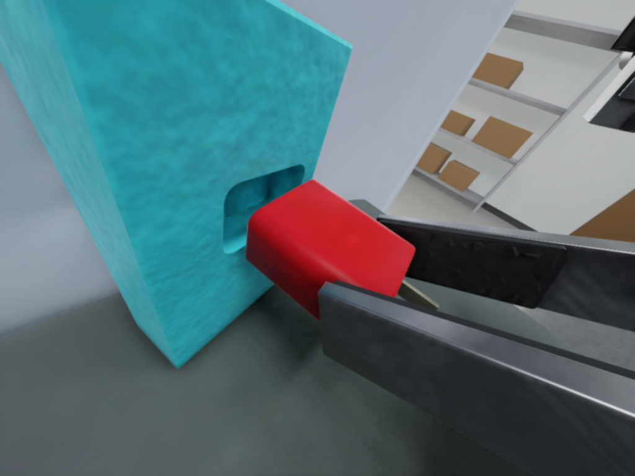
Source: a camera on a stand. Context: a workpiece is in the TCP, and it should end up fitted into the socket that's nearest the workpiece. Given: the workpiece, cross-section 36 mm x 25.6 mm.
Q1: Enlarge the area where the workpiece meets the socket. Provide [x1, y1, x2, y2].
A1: [190, 120, 440, 370]
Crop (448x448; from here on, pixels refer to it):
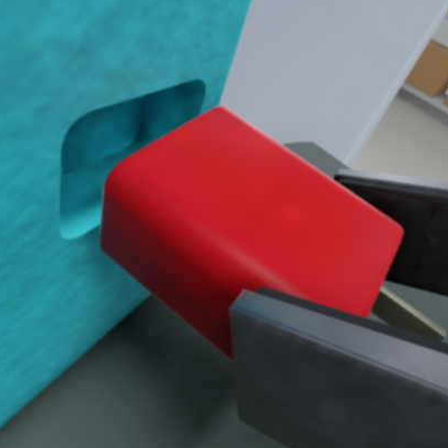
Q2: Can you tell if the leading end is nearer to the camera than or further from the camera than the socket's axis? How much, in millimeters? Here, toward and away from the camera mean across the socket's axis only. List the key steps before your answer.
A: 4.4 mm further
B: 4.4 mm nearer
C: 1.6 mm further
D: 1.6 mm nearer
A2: Leading end at (162, 173), socket at (140, 155)
Gap along the axis ≈ 4.1 mm
Pushed straight in, it lands at (147, 163)
Its miss has a component of 10.5 px further from the camera
Scale that way ≈ 2.4 px/mm
Offset = 10.5 / 2.4 = 4.4 mm
Answer: A
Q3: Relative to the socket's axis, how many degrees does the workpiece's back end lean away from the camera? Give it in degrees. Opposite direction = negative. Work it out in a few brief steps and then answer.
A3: If it were straight, the workpiece would be seen about 64° from end-on
It's seen about 67° from end-on
Its back end leans 67 - 64 = 3° further from the camera, so its leading end points nearer to the camera
Answer: 3
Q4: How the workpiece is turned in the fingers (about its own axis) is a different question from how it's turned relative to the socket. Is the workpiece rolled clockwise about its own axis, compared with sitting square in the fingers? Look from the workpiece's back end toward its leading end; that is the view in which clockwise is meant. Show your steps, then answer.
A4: Across its leading end, its midline runs from (96, 217) to (210, 140)
Square in the fingers, that would run from (97, 209) to (208, 147)
So it's rolled about 7° anticlockwise
Answer: No
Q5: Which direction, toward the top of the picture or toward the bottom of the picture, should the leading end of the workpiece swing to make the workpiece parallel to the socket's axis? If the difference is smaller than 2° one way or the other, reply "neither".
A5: Down
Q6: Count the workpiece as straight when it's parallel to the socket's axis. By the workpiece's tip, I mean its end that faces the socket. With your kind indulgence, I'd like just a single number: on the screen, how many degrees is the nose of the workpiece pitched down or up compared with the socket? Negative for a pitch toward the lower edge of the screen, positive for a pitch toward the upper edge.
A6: +2°
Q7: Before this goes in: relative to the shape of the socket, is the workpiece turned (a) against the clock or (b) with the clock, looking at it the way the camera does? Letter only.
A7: a
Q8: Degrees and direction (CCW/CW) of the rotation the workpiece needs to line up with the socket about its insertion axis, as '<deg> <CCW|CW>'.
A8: 7 CW
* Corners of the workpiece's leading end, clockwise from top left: (99, 167), (225, 96), (199, 176), (94, 255)
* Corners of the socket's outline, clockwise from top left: (61, 119), (210, 74), (182, 175), (58, 248)
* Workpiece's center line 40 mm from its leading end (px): (319, 292)
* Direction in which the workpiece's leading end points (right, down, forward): [-0.79, -0.59, 0.20]
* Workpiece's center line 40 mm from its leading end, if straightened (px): (325, 285)
